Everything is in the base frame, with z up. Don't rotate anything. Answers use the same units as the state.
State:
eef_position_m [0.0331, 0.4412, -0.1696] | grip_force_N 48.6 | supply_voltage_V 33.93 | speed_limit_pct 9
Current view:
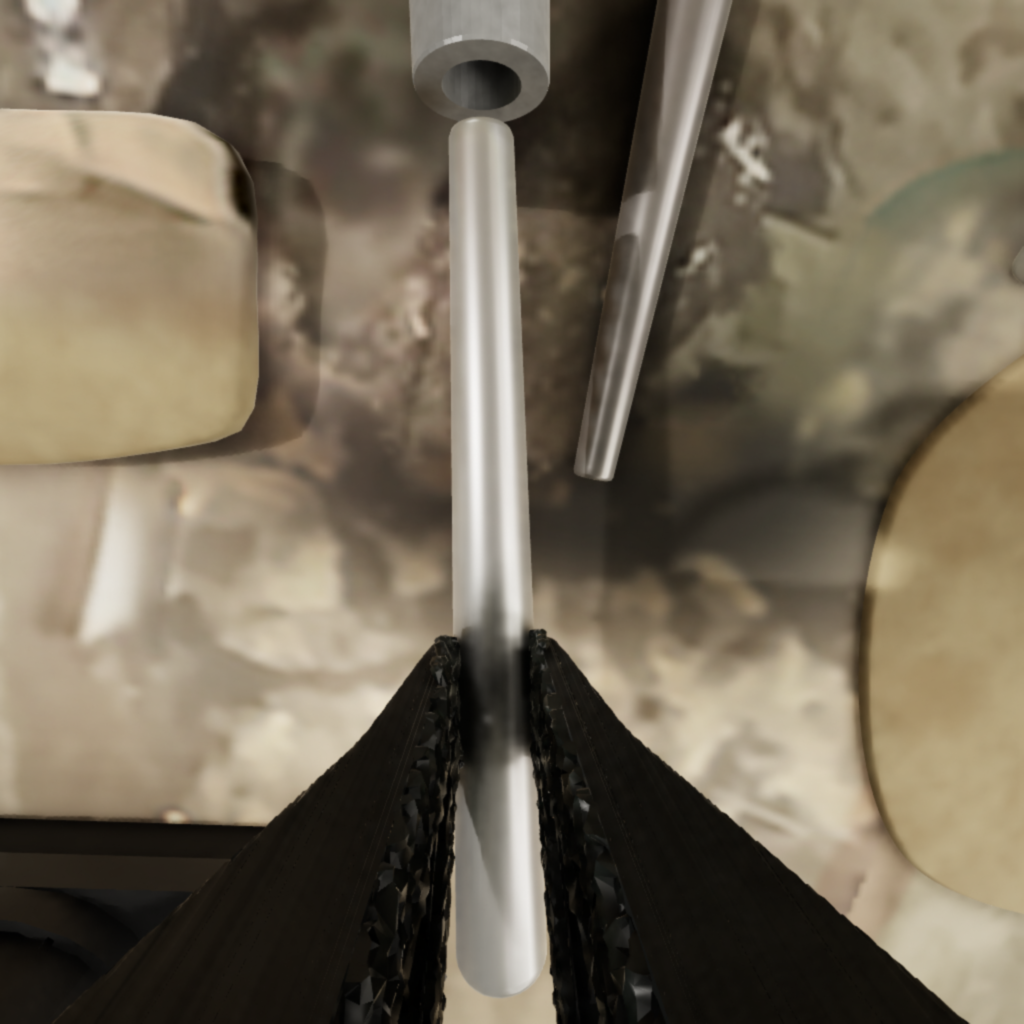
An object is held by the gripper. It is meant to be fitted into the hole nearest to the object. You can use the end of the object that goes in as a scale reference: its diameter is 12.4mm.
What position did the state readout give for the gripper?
[0.0331, 0.4412, -0.1696]
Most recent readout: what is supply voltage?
33.93 V
